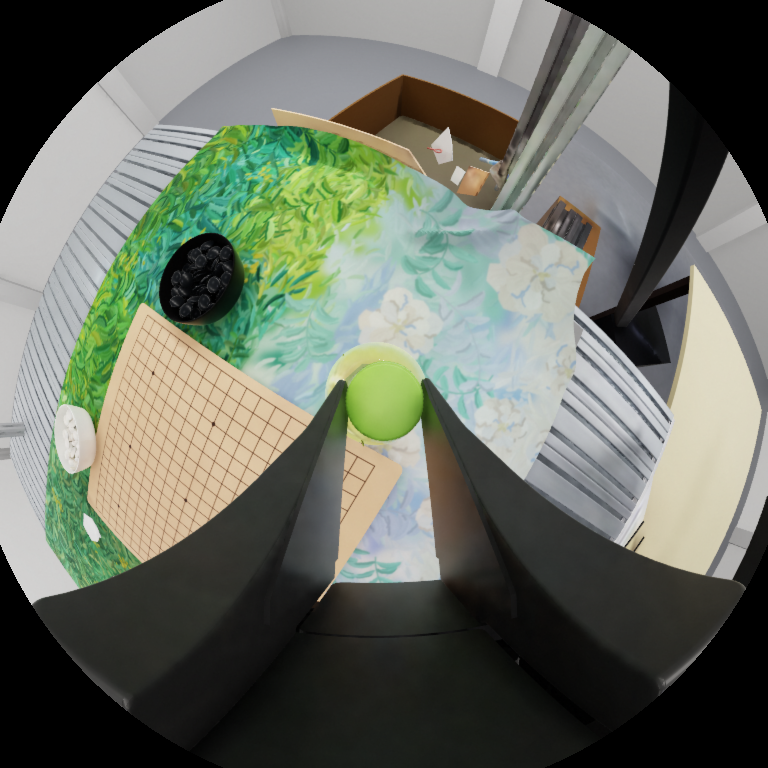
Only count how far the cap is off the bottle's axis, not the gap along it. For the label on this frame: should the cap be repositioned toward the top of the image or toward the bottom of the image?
Top

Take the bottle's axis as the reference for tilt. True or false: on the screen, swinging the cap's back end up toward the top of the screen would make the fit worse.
False

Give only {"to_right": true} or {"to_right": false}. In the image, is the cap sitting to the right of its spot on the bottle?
{"to_right": true}

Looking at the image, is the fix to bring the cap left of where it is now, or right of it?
The fix is to bring it left.

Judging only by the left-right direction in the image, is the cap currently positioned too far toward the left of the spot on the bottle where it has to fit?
No
